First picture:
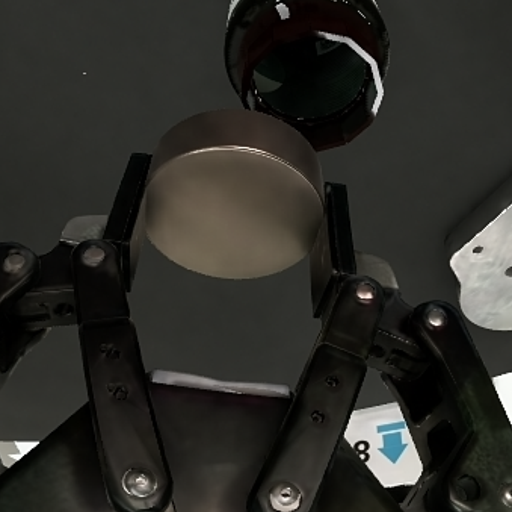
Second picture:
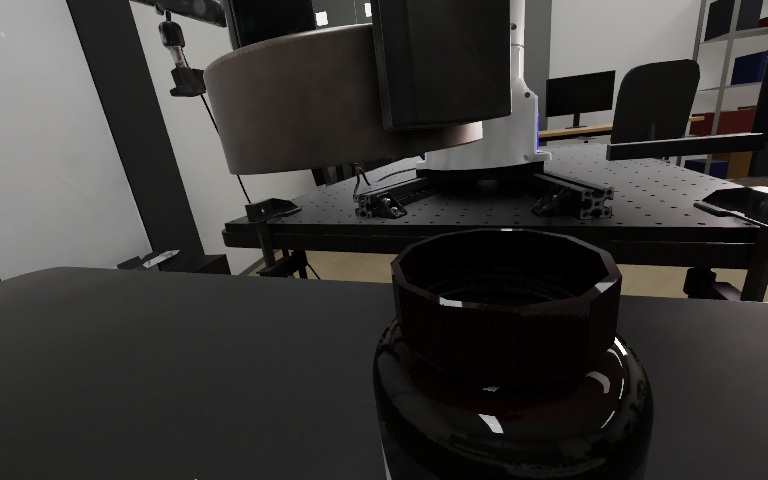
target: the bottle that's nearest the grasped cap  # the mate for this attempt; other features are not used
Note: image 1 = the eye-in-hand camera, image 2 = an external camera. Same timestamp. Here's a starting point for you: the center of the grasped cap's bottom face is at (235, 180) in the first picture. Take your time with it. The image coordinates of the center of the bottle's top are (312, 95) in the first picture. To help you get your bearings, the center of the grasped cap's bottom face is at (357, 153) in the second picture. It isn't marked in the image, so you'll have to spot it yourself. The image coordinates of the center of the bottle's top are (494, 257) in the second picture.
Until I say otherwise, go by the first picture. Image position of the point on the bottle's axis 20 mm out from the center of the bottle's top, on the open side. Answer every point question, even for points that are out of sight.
(317, 130)
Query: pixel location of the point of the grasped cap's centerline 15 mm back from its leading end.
(231, 214)
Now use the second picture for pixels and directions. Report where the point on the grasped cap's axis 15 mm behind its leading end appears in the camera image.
(347, 82)
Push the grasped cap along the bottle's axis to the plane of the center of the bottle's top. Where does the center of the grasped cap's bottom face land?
(372, 261)
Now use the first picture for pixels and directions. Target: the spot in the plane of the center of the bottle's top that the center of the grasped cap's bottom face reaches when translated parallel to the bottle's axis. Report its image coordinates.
(238, 131)
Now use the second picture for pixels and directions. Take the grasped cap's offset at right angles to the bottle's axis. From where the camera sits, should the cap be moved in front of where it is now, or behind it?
in front
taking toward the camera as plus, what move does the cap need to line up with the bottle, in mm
+3 mm
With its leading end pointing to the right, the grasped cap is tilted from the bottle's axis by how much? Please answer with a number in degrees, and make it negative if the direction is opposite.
+1
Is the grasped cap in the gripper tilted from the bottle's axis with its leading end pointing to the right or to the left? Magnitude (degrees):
Right, 1°
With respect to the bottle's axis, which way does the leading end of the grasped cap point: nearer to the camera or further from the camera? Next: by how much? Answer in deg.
0°
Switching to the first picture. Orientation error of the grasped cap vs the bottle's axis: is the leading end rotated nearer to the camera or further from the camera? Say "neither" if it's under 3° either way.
neither
